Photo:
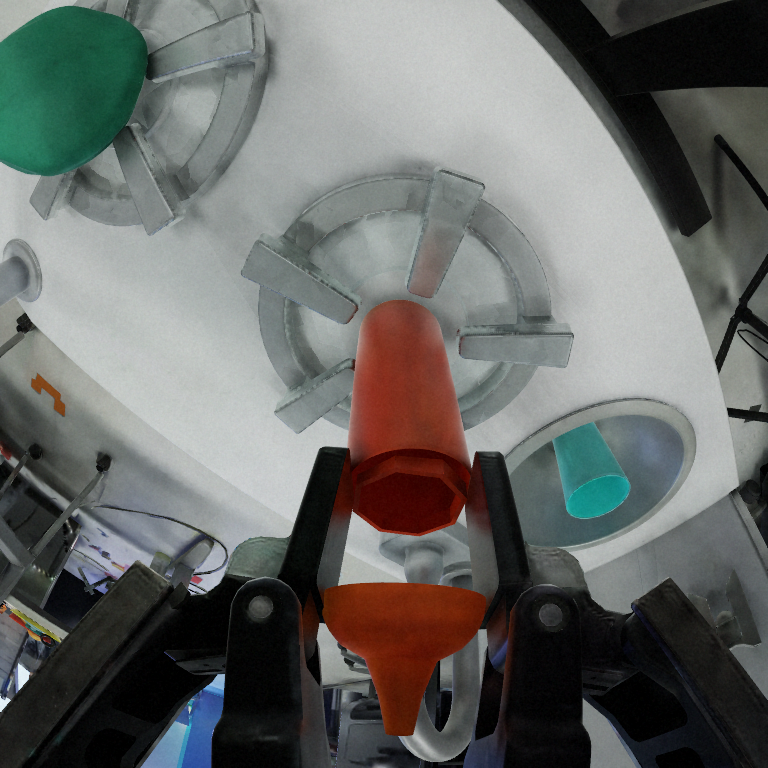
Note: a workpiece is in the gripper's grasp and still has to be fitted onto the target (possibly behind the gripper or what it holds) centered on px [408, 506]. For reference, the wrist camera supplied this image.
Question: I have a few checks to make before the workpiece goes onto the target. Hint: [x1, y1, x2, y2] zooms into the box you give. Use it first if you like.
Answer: [140, 328, 580, 768]
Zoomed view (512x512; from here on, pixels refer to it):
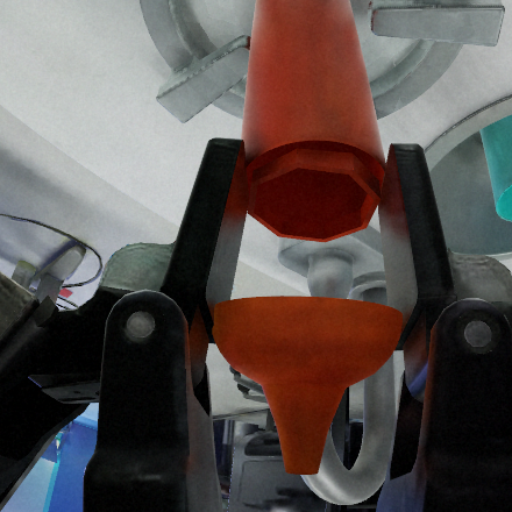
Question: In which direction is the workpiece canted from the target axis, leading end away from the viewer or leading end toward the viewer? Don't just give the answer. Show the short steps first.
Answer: If it were straight, the workpiece would be seen about 68° from end-on
It's seen about 77° from end-on
Its back end leans 77 - 68 = 9° away from the viewer, so its leading end points toward the viewer
So: Toward
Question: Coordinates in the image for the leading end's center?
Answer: (306, 319)
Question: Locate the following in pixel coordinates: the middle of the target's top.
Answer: (312, 207)
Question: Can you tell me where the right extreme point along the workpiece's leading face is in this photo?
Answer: (402, 321)
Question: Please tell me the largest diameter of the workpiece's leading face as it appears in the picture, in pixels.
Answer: 194 px
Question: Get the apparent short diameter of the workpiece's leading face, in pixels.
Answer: 44 px
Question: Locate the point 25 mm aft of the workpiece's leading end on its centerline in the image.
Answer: (295, 450)
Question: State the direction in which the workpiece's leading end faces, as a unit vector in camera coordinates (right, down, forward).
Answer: [0.09, -0.70, 0.71]
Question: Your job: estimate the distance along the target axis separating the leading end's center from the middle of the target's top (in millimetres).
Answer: 26.4 mm
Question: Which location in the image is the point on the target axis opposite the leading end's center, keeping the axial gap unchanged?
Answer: (307, 319)
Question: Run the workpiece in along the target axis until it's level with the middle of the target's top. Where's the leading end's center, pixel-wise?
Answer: (312, 207)
